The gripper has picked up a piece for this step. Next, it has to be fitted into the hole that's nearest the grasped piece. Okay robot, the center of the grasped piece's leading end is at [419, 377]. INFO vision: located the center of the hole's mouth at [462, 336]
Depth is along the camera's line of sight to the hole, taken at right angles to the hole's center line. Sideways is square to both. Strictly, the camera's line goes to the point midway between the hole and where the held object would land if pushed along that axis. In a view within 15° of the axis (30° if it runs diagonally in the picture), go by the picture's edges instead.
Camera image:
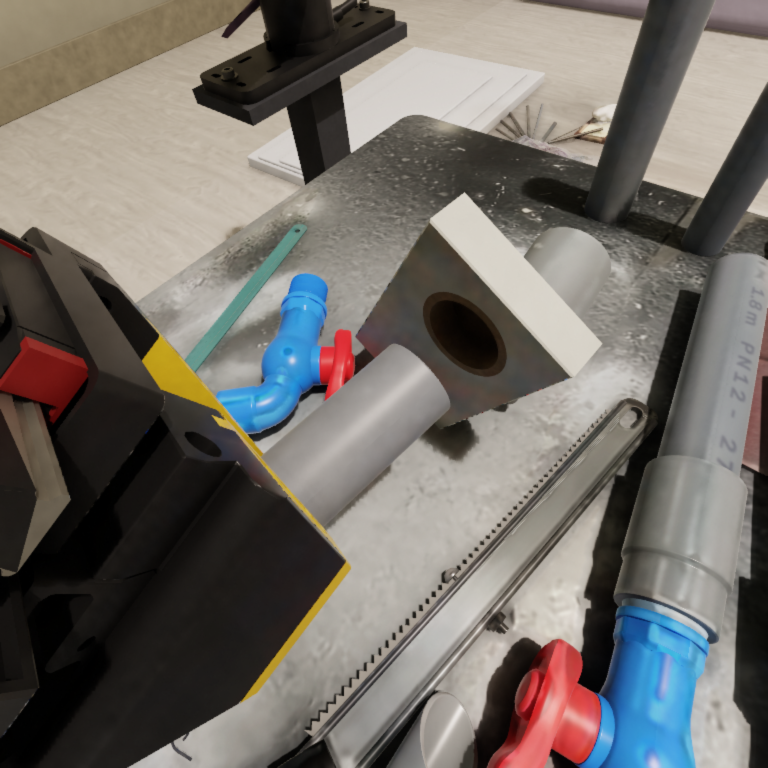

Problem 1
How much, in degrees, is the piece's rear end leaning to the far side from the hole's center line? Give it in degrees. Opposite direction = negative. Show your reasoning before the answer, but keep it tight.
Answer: If it were straight, the piece would be seen about 64° from end-on
It's seen about 74° from end-on
Its rear end leans 74 - 64 = 10° to the far side, so its leading end points to the near side
Answer: 10

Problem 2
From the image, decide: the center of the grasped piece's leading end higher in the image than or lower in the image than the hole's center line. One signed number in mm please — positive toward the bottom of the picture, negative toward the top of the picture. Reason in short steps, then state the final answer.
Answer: Leading end at [419, 377], hole at [462, 336]
Gap along the axis ≈ 21.3 mm
Pushed straight in, it lands at [461, 337]
Its miss has a component of 0.0 px toward the bottom of the picture
Scale that way ≈ 3.01 px/mm
Offset = 0.0 / 3.01 = 0.0 mm
Answer: 0.0

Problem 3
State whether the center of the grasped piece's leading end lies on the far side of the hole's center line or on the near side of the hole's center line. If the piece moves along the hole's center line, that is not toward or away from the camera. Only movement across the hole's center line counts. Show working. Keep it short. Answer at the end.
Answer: Leading end at [419, 377], hole at [462, 336]
Gap along the axis ≈ 21.3 mm
Pushed straight in, it lands at [461, 337]
Its miss has a component of 1.7 px to the far side
Scale that way ≈ 1.66 px/mm
Offset = 1.7 / 1.66 = 1.0 mm
Answer: far side
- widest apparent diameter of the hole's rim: 85 px
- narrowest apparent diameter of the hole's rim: 47 px
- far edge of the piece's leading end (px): [411, 385]
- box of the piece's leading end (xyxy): [389, 343, 450, 409]
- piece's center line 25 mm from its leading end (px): [360, 429]
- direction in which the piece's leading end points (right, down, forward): [0.73, -0.64, 0.22]
